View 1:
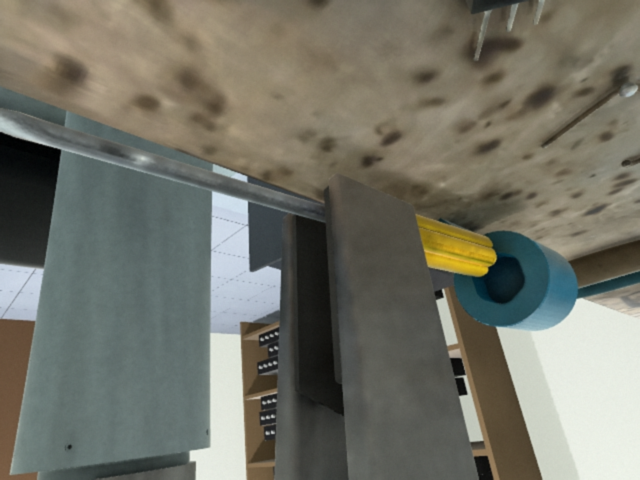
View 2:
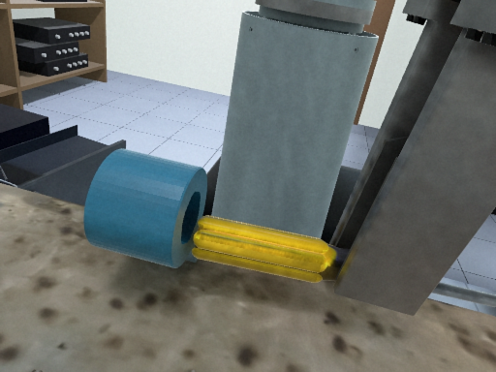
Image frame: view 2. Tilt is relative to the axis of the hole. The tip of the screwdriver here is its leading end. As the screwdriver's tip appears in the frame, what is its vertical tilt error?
Tip tilted down
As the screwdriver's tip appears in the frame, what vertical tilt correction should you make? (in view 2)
Tip tilted up
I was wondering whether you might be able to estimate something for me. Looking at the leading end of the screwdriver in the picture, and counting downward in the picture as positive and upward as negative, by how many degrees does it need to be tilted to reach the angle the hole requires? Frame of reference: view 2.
-2.4°
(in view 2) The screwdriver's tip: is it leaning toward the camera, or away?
toward
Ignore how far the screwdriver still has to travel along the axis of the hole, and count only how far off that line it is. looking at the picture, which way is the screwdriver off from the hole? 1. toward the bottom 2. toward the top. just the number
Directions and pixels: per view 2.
1
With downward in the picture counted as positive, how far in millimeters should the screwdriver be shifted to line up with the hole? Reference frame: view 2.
-5.8 mm
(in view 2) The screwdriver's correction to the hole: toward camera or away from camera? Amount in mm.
Toward camera, 8.6 mm.
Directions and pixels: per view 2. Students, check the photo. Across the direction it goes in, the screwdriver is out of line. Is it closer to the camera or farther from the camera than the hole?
Farther
